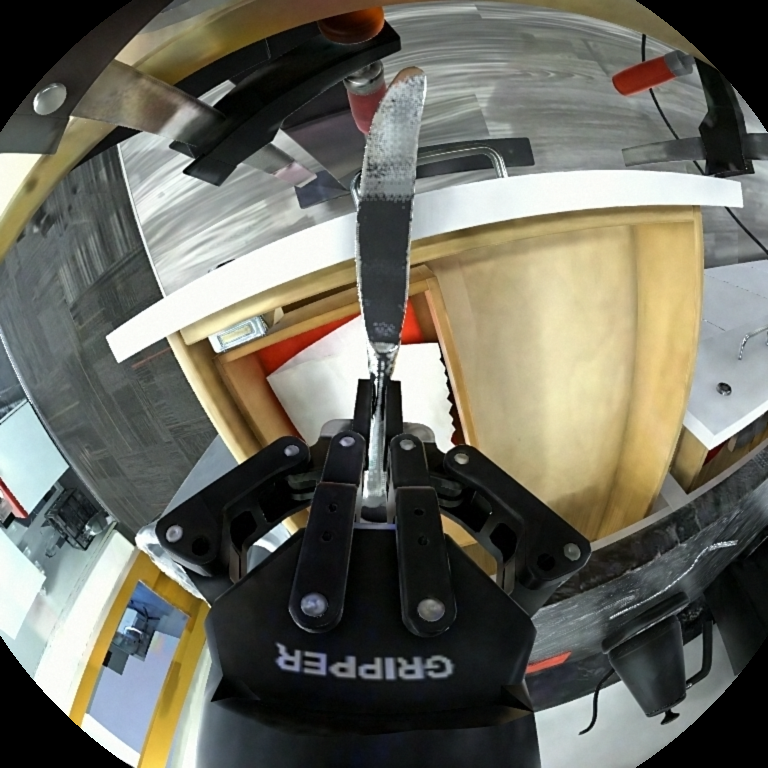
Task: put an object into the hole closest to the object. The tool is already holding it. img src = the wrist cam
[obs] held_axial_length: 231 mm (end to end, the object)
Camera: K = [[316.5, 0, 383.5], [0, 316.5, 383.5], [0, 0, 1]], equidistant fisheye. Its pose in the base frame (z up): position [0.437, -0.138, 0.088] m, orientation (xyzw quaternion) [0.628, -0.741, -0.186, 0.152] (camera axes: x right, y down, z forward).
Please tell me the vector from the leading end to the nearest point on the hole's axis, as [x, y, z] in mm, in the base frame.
[-0.9, -3.9, -2.6]

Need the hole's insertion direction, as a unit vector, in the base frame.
[-0.97, 0.23, 0.00]

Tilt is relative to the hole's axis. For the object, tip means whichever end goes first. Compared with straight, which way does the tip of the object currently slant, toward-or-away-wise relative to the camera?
Away from the camera

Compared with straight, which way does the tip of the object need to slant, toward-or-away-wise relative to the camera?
Toward the camera

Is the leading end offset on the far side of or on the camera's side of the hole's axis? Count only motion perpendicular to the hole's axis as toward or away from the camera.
camera's side

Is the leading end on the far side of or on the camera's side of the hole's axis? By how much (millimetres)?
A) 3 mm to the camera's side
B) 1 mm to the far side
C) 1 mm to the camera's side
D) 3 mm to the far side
A

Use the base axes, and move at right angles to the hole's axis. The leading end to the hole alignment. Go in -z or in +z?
-z

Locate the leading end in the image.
(371, 505)

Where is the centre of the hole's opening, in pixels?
(376, 513)

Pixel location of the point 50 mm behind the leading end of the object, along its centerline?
(374, 453)

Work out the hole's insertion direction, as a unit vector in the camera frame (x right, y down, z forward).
[-0.07, 0.88, 0.47]

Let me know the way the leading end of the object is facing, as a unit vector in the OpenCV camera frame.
[-0.07, 0.84, 0.55]

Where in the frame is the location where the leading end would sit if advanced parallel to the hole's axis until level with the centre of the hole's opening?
(370, 516)

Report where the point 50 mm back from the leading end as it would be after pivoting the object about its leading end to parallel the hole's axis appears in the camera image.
(375, 448)

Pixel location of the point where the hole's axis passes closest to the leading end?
(377, 502)
